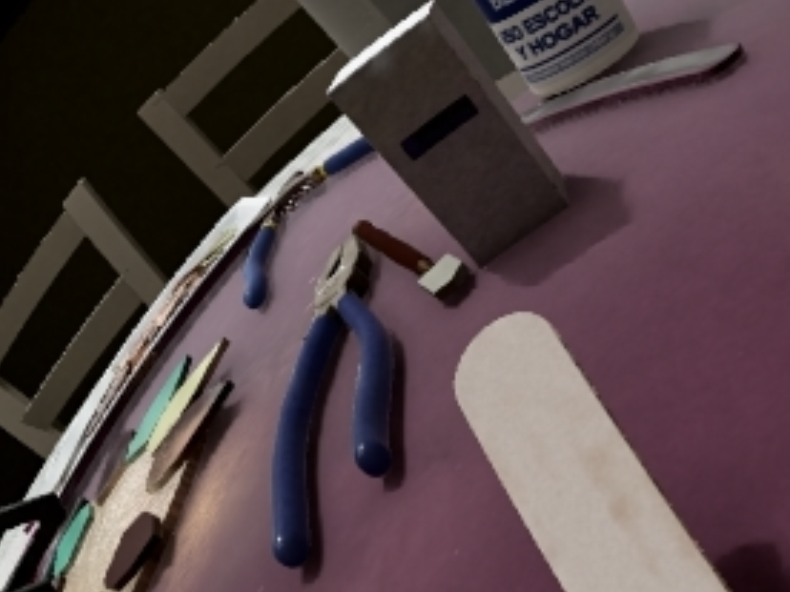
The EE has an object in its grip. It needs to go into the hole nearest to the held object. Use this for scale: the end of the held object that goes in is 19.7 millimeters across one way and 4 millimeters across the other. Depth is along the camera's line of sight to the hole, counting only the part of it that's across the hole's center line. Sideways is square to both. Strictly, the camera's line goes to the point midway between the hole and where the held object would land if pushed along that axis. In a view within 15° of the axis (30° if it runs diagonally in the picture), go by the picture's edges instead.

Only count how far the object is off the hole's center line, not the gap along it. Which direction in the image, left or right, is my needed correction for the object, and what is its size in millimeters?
Left, 12.4 mm
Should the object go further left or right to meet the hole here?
left
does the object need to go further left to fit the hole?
yes
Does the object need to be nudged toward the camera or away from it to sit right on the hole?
Away from it
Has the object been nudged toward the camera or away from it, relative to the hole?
Toward it
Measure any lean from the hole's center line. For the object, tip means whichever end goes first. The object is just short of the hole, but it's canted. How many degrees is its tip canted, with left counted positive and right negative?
+18.2°
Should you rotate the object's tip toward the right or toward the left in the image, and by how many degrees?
Toward the right, 18.2°
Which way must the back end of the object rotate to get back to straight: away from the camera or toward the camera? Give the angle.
Toward the camera, 13.3°
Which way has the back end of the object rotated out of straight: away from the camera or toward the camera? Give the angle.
Away from the camera, 13.3°
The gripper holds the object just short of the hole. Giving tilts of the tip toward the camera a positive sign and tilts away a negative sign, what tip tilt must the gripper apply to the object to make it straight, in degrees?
-13.3°
